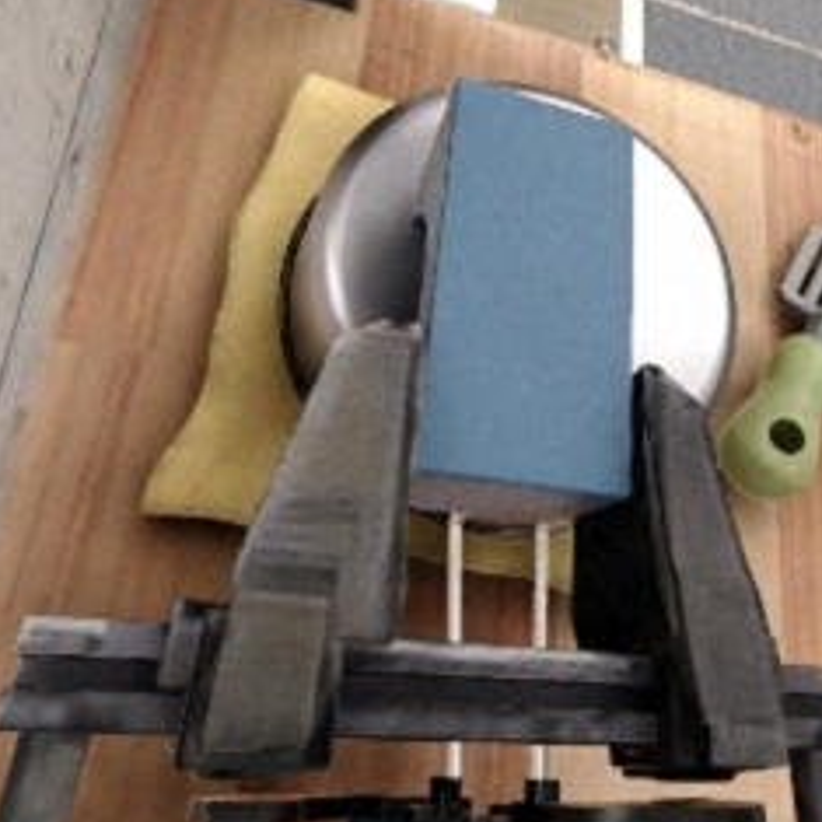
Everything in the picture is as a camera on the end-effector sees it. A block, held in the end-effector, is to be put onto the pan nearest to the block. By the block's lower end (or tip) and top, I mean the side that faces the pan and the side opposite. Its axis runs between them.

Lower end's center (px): (482, 345)
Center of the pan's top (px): (549, 266)
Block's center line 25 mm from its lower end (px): (529, 287)
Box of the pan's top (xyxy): [322, 80, 736, 483]
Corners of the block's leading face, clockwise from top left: (418, 180), (565, 217), (551, 525), (376, 505)
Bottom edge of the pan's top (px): (552, 484)
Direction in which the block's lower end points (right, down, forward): [-0.33, 0.29, 0.90]
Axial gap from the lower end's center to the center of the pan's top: 1.4 mm
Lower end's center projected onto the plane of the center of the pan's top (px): (479, 347)
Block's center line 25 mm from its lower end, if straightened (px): (527, 289)
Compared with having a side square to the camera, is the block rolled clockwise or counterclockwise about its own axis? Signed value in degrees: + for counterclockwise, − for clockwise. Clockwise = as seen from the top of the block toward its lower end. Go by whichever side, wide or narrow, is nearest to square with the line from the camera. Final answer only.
+31
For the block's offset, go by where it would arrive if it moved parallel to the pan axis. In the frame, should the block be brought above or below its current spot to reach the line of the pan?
Above
